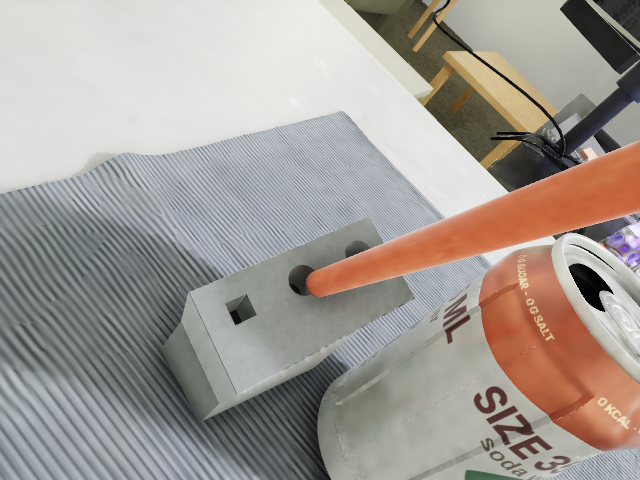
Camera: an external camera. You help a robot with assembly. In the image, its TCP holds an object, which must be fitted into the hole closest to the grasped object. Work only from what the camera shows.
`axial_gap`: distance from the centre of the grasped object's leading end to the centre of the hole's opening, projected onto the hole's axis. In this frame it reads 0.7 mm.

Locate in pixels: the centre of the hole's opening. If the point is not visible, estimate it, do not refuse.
(303, 280)
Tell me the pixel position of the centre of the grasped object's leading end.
(317, 284)
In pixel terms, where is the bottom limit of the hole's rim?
(303, 295)
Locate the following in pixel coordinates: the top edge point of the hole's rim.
(304, 265)
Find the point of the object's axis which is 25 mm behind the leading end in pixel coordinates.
(353, 272)
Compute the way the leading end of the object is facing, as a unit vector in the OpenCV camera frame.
[-0.38, 0.21, 0.90]
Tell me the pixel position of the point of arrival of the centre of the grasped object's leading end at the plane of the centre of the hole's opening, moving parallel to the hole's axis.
(316, 284)
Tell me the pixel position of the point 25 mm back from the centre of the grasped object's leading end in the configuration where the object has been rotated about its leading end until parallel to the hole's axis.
(346, 258)
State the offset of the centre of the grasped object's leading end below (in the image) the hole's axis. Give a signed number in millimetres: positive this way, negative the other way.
1
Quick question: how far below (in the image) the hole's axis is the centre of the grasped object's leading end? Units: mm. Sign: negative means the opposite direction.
1
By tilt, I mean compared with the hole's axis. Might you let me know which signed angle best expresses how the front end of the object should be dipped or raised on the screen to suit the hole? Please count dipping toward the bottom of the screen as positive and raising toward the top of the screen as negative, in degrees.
+8.1°
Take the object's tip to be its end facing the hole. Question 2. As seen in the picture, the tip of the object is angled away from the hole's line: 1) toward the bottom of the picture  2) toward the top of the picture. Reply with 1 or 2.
2
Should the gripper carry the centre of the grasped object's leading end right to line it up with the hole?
no
